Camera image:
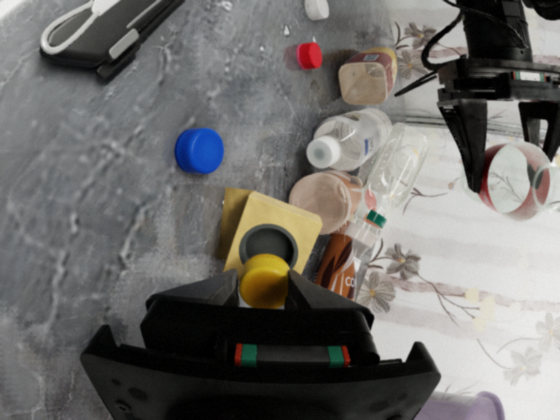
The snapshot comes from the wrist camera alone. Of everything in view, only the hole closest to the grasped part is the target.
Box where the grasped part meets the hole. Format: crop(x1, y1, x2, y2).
crop(220, 210, 330, 320)
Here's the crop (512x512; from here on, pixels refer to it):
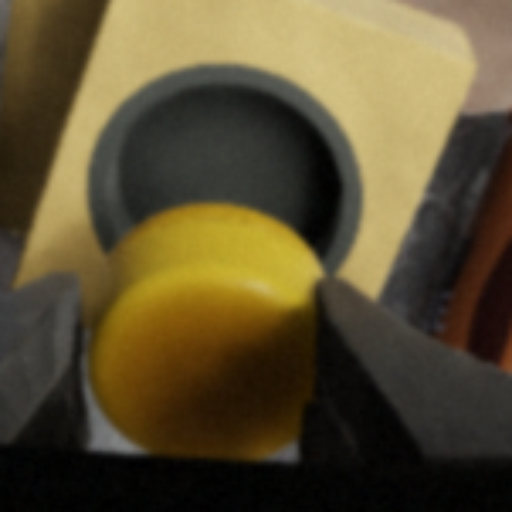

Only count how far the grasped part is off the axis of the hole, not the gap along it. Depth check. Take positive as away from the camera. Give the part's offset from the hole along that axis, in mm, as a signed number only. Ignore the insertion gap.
+8.3

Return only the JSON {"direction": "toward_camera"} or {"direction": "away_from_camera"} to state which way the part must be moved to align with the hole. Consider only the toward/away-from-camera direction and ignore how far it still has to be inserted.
{"direction": "toward_camera"}

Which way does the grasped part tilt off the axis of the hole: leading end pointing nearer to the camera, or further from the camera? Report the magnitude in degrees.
5.8 degrees nearer

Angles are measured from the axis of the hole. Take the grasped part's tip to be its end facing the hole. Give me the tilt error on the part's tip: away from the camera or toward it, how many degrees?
Toward the camera, 5.8°

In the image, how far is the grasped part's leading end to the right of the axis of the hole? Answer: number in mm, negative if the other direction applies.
+1.9

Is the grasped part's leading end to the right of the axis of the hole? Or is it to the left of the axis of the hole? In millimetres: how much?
1.9 mm right
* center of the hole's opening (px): (223, 198)
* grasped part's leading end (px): (212, 305)
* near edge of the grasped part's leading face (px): (238, 205)
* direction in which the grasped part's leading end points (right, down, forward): [-0.03, -0.32, 0.95]
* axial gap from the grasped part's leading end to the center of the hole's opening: 17.5 mm
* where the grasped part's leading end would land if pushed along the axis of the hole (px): (224, 254)
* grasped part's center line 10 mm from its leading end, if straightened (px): (204, 339)
